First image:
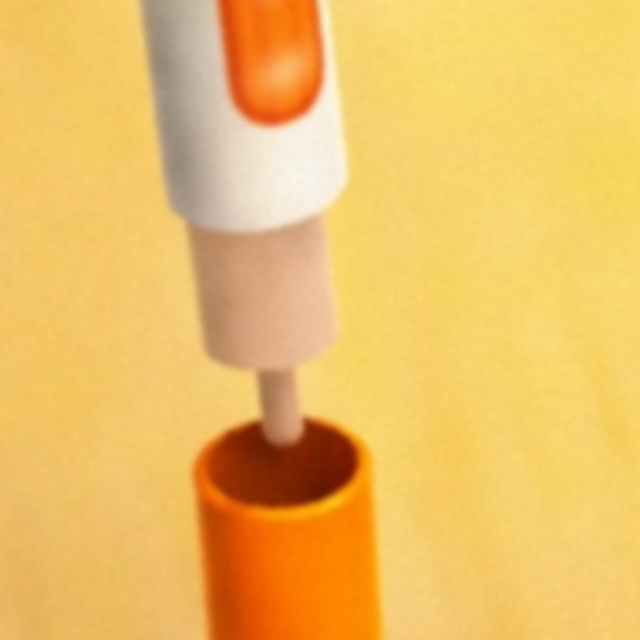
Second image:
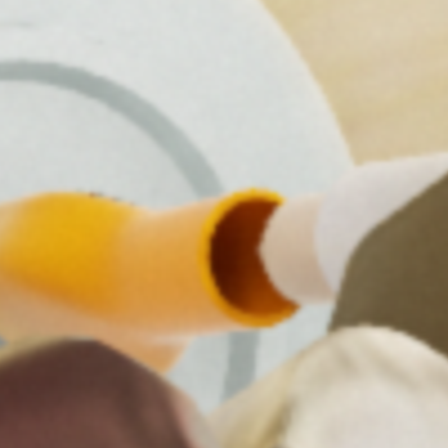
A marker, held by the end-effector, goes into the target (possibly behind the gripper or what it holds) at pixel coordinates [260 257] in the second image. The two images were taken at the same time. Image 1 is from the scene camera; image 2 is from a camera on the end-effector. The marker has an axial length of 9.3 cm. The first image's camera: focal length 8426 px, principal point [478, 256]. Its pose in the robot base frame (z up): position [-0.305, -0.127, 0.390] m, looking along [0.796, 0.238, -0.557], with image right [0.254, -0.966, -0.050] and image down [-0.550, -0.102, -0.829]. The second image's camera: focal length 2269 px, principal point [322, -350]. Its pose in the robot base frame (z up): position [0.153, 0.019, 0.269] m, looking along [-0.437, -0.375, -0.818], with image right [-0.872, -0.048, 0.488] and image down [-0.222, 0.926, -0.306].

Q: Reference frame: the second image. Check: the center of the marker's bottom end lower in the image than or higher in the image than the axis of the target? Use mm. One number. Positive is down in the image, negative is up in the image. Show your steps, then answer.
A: Leading end at [266, 252], target at [260, 257]
Gap along the axis ≈ 1.4 mm
Pushed straight in, it lands at [258, 253]
Its miss has a component of 3.7 px up in the image
Scale that way ≈ 13.52 px/mm
Offset = 3.7 / 13.52 = 0.3 mm
So: -0.3
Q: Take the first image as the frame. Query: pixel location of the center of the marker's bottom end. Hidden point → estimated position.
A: [285, 442]
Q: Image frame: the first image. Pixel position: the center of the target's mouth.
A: [282, 463]
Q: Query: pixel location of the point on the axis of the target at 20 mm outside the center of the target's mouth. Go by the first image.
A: [260, 173]
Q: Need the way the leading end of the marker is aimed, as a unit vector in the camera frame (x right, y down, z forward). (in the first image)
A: [0.11, 0.85, 0.52]
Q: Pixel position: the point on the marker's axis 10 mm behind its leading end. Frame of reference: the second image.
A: [327, 248]
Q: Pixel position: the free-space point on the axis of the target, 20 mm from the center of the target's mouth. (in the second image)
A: [394, 231]
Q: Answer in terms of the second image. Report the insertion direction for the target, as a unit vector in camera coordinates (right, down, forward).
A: [-0.49, 0.31, 0.82]
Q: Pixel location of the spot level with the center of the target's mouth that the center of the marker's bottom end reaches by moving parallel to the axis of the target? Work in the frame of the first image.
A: [287, 462]
